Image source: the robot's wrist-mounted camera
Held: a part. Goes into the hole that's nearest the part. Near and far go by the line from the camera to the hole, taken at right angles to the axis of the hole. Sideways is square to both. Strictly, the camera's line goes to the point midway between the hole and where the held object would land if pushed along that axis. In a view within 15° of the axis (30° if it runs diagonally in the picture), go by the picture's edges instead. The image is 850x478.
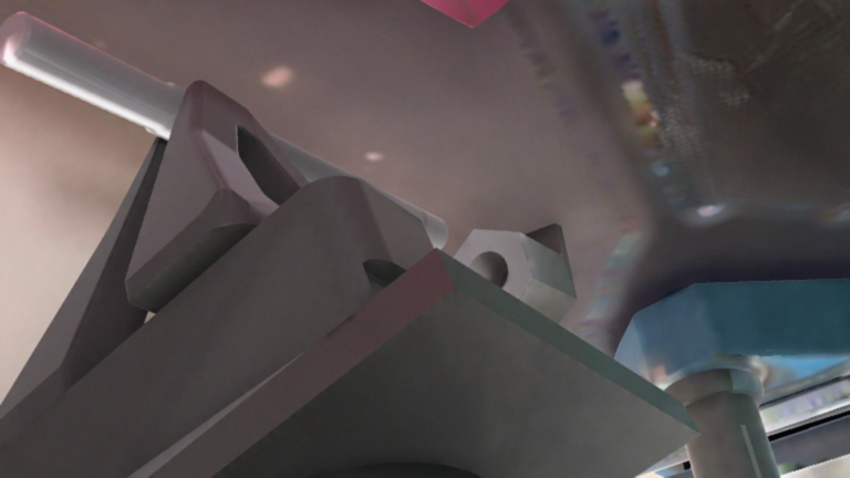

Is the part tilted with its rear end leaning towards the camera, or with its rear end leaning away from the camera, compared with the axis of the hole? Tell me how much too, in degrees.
towards, 1°

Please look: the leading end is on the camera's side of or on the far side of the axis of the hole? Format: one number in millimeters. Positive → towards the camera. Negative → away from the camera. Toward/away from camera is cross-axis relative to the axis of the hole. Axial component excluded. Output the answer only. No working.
-7.4

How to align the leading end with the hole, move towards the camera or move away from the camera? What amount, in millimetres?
towards, 7.4 mm
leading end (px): [433, 236]
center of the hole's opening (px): [487, 273]
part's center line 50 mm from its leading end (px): [327, 186]
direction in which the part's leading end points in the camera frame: [0.53, 0.24, 0.81]
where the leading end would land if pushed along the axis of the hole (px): [473, 255]
